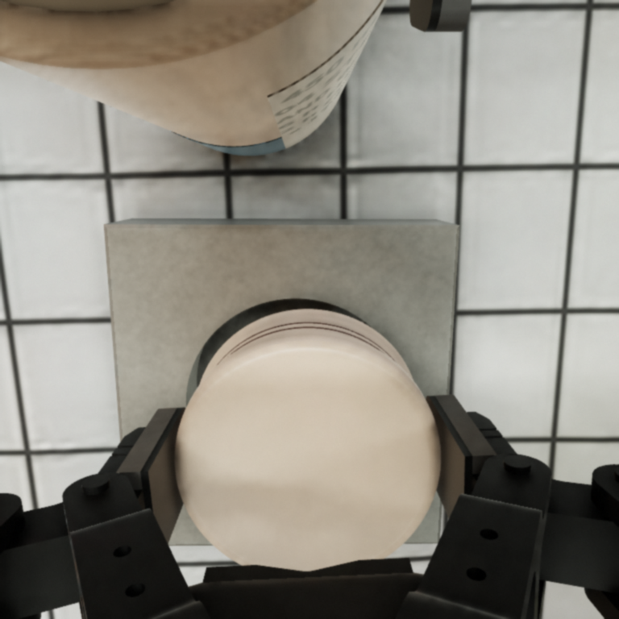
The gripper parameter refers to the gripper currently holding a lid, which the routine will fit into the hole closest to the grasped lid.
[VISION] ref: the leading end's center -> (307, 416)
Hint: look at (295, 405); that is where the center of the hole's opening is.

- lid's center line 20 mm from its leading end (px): (307, 449)
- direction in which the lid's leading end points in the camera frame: [-0.01, -0.23, 0.97]
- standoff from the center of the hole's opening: 7.3 mm
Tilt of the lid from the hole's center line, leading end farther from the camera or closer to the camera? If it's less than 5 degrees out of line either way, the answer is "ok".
ok
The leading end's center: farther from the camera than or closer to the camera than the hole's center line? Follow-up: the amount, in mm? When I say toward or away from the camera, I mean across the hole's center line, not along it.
0.5 mm farther
